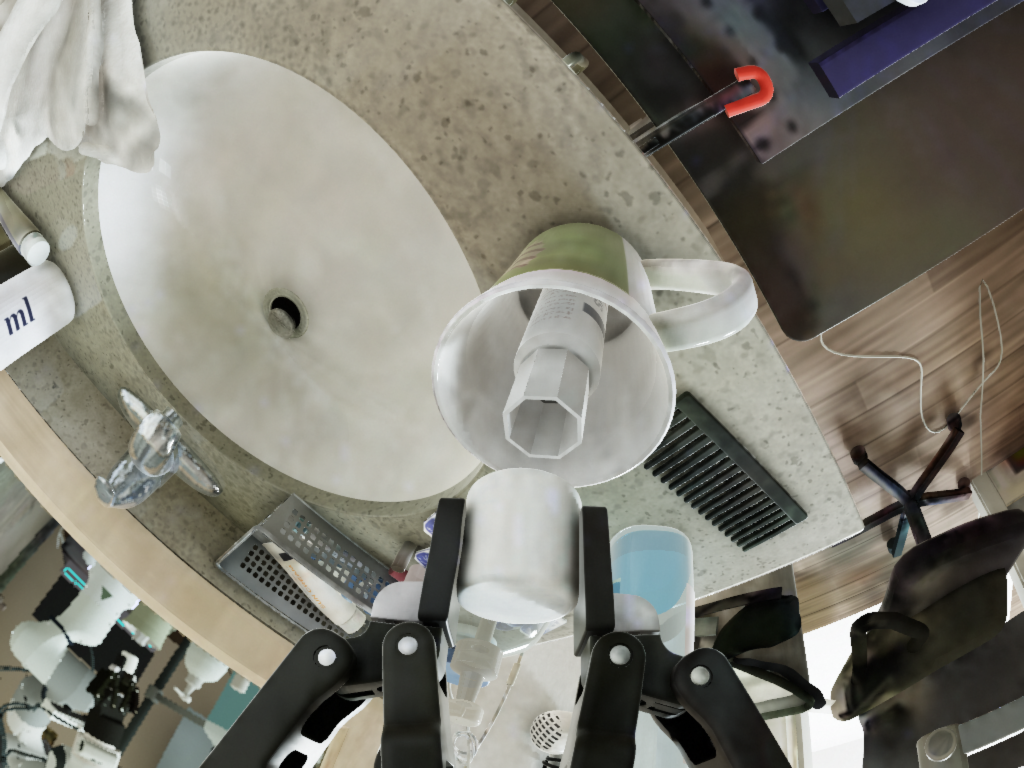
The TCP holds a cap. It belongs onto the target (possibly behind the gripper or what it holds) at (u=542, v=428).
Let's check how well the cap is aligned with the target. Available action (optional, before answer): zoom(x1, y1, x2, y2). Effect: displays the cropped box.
zoom(280, 370, 650, 740)
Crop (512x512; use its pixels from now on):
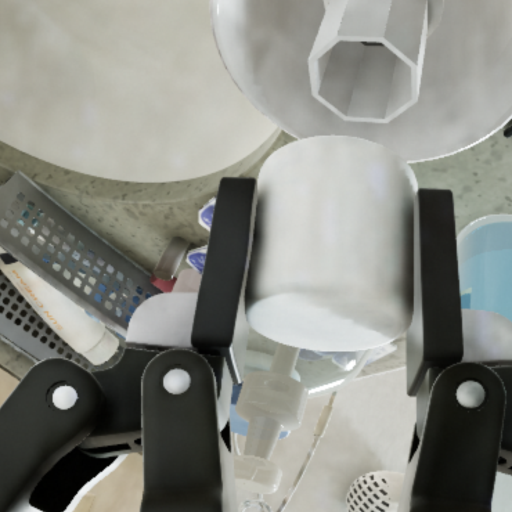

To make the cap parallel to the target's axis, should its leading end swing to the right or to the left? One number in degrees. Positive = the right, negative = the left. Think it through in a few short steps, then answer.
Leading end at [338, 180]
30 mm back along its center line: [328, 304]
If it were straight, that would be at [308, 292]
The difference has a component of 22.5 px to the right
At about 5.25 px/mm, that's 22.5 / 5.25 = 4.3 mm
Its back end leans asin(4.3 / 30) = 8° that way, so its leading end points to the left
Answer: 8

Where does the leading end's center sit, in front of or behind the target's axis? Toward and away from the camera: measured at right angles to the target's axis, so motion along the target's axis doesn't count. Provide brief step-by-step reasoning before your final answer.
Leading end at [338, 180], target at [363, 80]
Gap along the axis ≈ 30.4 mm
Pushed straight on, it lands at [360, 92]
Its miss has a component of 12.0 px away from the viewer
Scale that way ≈ 3.08 px/mm
Offset = 12.0 / 3.08 = 3.9 mm
Answer: Behind

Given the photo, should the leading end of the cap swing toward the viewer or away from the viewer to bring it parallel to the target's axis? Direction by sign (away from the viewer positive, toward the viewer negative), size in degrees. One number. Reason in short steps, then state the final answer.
Leading end at [338, 180]
30 mm back along its center line: [328, 304]
If it were straight, that would be at [308, 292]
The difference has a component of 9.0 px away from the viewer
At about 2.73 px/mm, that's 9.0 / 2.73 = 3.3 mm
Its back end leans asin(3.3 / 30) = 6° that way, so its leading end points toward the viewer
Answer: 6

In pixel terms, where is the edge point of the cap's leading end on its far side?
[326, 220]

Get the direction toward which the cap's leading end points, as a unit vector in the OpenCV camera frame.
[0.08, -0.66, 0.75]

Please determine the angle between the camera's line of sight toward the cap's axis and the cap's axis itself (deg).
55

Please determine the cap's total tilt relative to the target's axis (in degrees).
10
